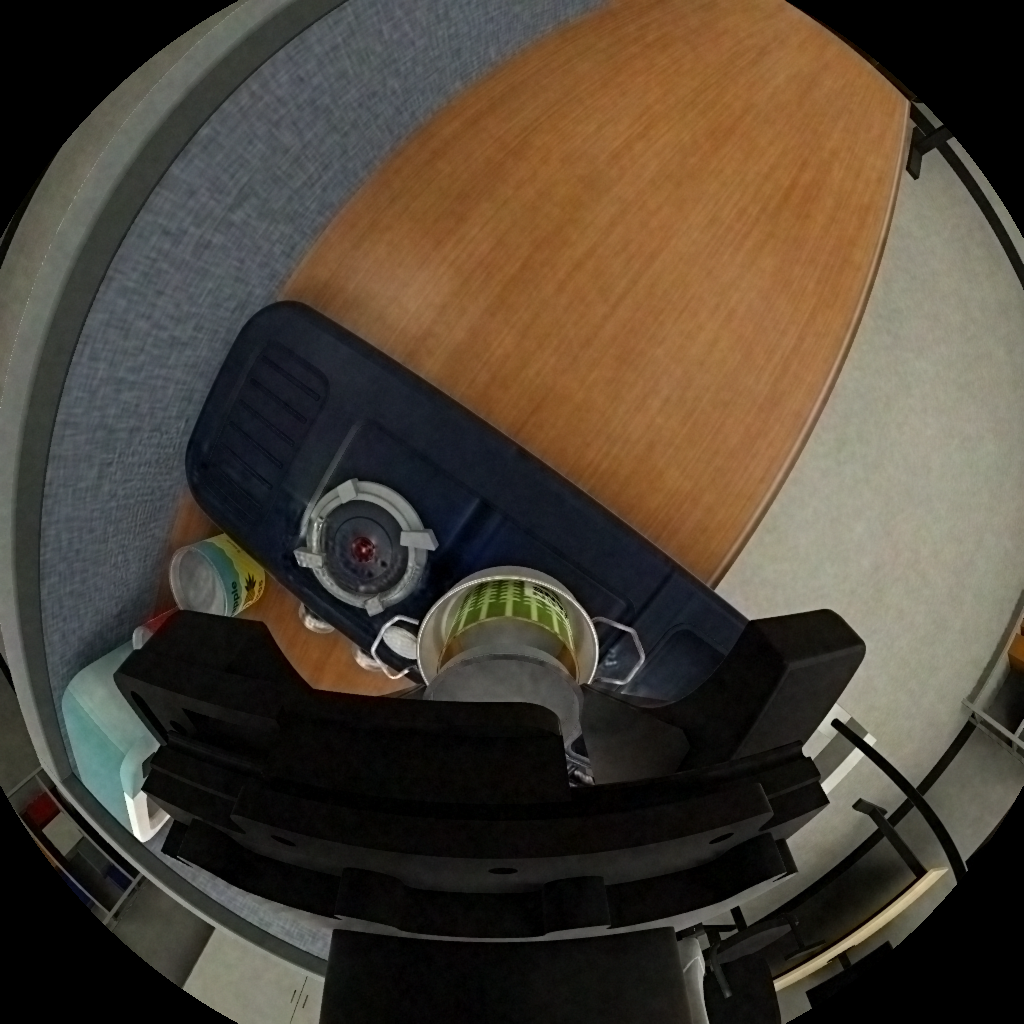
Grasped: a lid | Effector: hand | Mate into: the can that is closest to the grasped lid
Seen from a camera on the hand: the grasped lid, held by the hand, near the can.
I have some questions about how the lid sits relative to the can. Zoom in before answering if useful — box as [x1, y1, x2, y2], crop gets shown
[390, 570, 620, 800]
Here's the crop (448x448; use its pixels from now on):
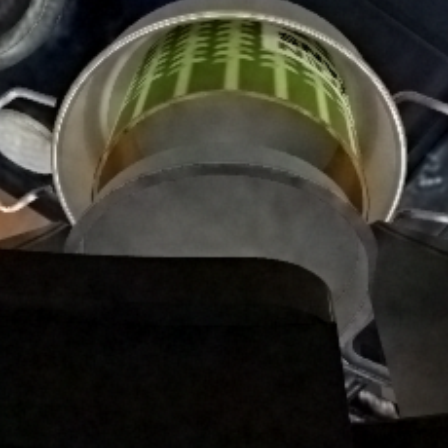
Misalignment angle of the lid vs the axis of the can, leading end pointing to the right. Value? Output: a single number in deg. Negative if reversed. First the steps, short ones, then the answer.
Leading end at (221, 254)
10 mm back along its center line: (221, 286)
If it were straight, that would be at (219, 283)
The difference has a component of 3.0 px to the right
At about 5.08 px/mm, that's 3.0 / 5.08 = 0.6 mm
Its rear end leans asin(0.6 / 10) = 3° that way, so its leading end points to the left
Answer: -3
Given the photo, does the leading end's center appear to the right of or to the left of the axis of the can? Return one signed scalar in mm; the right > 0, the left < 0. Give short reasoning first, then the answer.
Leading end at (221, 254), can at (229, 213)
Gap along the axis ≈ 15.8 mm
Pushed straight in, it lands at (224, 213)
Its miss has a component of 5.1 px to the left
Scale that way ≈ 4.44 px/mm
Offset = 5.1 / 4.44 = 1.1 mm
Answer: -1.1
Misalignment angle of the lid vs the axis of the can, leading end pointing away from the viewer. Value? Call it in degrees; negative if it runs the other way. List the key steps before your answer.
Leading end at (221, 254)
10 mm back along its center line: (221, 286)
If it were straight, that would be at (219, 283)
The difference has a component of 3.5 px away from the viewer
At about 3.77 px/mm, that's 3.5 / 3.77 = 0.9 mm
Its rear end leans asin(0.9 / 10) = 5° that way, so its leading end points toward the viewer
Answer: -5
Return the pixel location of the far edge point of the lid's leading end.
(214, 344)
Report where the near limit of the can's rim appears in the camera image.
(237, 94)
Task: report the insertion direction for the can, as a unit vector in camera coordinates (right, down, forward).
[0.02, -0.17, 0.99]
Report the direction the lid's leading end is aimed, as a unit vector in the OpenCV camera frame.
[-0.03, -0.26, 0.96]
